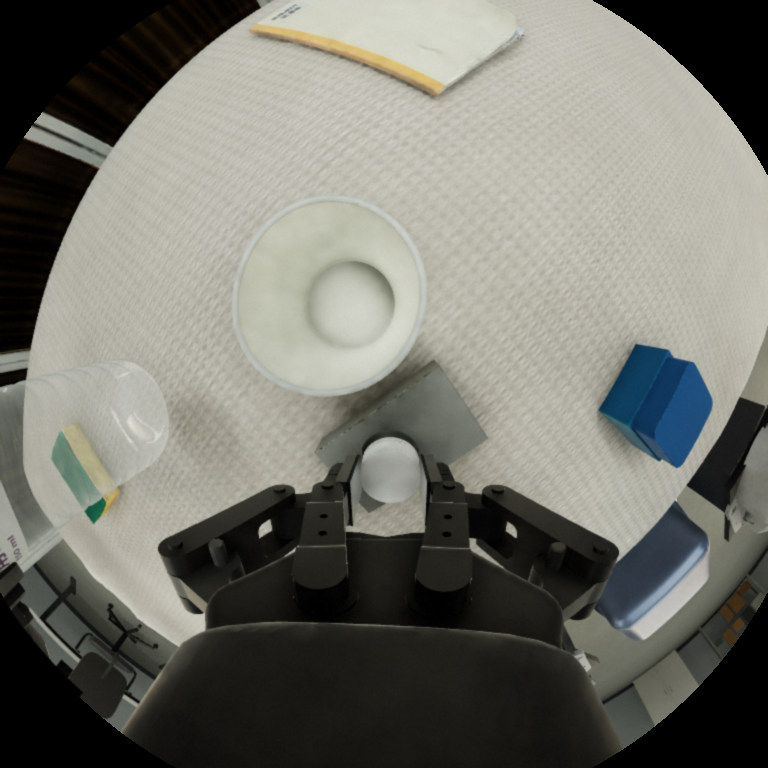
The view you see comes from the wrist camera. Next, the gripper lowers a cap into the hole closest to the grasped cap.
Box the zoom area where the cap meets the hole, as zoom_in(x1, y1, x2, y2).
zoom_in(330, 400, 440, 510)
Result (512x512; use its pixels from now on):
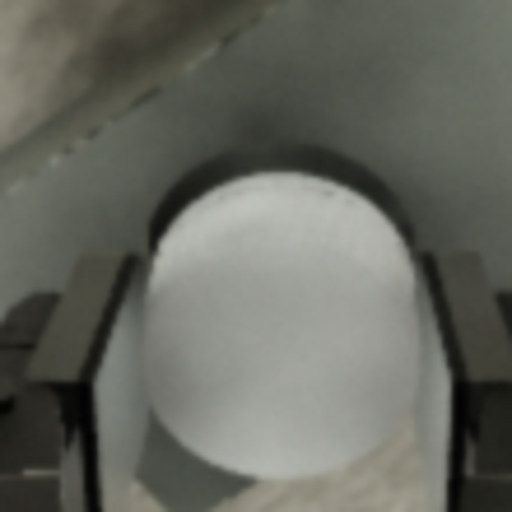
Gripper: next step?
It's lined up and straight, so guide it straight in.
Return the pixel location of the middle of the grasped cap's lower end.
(282, 295)
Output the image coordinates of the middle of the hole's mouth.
(280, 270)
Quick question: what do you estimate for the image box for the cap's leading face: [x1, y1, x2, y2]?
[150, 173, 414, 408]
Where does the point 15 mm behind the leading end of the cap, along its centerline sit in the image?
(279, 353)
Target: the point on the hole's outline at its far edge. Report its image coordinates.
(280, 389)
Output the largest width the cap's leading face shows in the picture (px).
265 px
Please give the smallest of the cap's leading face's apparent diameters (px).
235 px
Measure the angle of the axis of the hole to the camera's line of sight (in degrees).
26°
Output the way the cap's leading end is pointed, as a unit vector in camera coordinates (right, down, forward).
[0.04, -0.19, 0.98]
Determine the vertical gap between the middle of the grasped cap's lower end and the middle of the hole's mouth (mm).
7.0 mm
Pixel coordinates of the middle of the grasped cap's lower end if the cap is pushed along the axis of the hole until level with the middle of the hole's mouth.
(282, 269)
